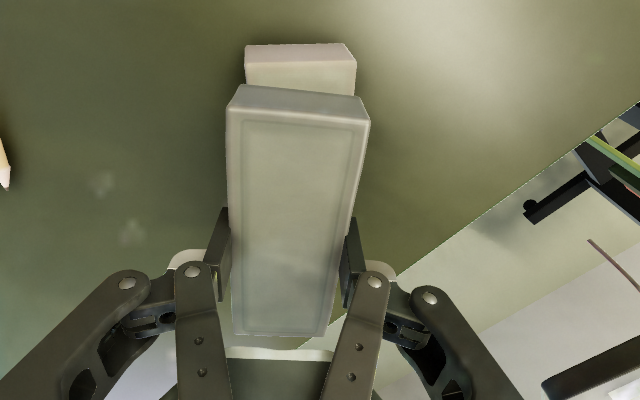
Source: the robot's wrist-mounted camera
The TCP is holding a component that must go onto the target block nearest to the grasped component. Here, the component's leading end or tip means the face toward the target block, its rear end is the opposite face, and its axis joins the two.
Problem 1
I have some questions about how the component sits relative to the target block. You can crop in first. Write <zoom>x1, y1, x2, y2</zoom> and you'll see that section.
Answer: <zoom>90, 0, 470, 380</zoom>
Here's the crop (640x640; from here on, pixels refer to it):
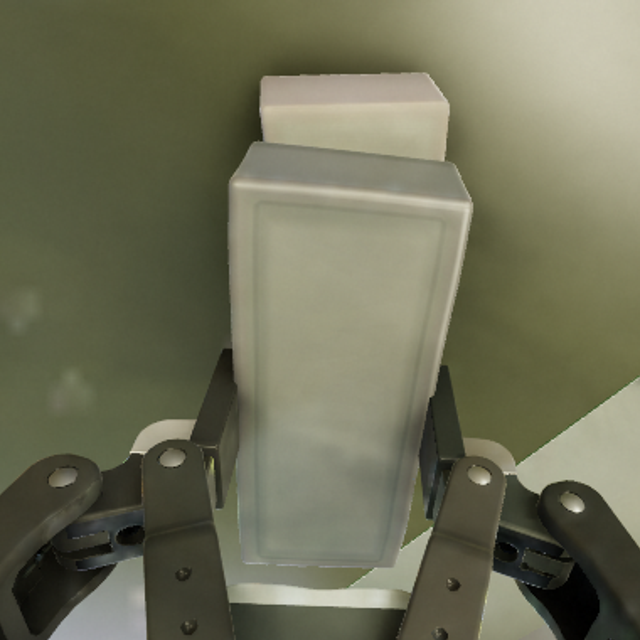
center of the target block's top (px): (359, 301)
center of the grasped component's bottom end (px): (336, 358)
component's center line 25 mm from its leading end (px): (333, 413)
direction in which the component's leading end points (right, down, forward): [-0.04, -0.56, 0.83]
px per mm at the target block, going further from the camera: 2.5
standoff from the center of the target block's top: 19.2 mm
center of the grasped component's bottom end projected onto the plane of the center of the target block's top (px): (331, 318)
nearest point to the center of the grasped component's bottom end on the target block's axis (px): (367, 339)
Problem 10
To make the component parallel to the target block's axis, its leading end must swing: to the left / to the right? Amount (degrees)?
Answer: left, 6 degrees
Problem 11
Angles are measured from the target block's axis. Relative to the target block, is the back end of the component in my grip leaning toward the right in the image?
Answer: No
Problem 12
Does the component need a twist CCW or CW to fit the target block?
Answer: It needs a 6° twist CCW.
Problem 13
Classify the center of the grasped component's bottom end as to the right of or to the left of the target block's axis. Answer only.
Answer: left
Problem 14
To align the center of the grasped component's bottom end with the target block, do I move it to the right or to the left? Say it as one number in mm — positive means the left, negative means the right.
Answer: -10.1
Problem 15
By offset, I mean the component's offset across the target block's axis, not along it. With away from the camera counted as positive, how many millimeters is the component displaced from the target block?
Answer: 5.3 mm
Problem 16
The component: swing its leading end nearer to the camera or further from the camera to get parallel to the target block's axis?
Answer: nearer
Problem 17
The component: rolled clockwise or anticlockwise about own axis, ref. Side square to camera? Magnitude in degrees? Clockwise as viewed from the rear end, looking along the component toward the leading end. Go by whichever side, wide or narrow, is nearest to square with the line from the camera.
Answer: clockwise, 2 degrees
